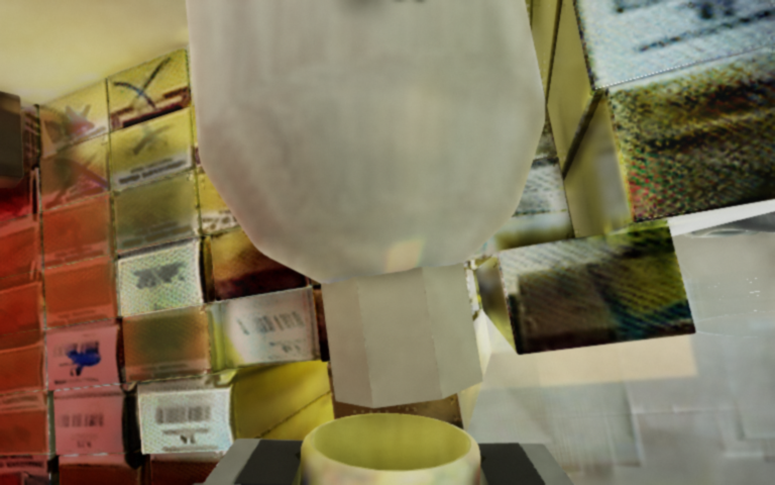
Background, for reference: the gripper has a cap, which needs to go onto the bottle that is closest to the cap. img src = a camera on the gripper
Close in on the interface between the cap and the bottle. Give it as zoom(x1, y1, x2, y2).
zoom(210, 105, 590, 485)
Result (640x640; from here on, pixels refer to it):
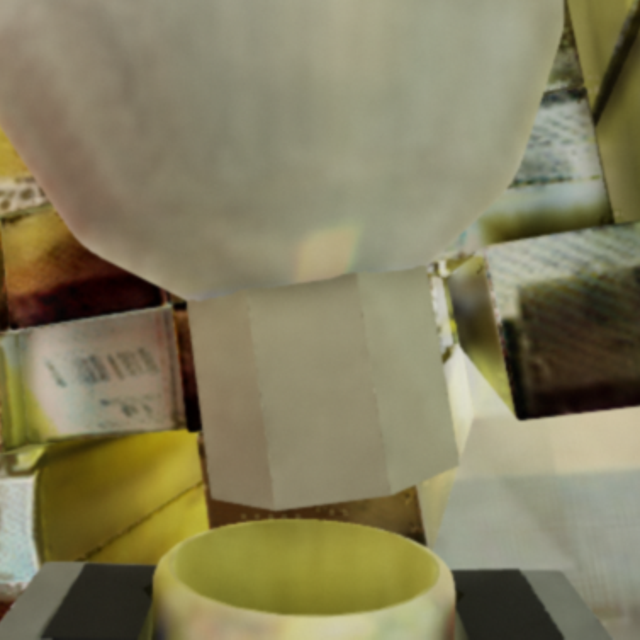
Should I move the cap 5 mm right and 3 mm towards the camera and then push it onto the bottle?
No. Tilt the cap's back end 9.6° right, pivoting on its leading end. Then make that move, and slide it straight on.
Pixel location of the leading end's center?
(304, 558)
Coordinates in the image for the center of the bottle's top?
(335, 470)
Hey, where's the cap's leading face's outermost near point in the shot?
(307, 625)
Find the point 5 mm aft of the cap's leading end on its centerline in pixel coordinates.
(303, 605)
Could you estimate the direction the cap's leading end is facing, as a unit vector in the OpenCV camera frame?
[0.02, -0.99, 0.13]
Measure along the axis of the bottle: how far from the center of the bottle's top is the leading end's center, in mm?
10 mm
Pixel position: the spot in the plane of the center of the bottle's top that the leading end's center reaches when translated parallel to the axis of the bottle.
(291, 471)
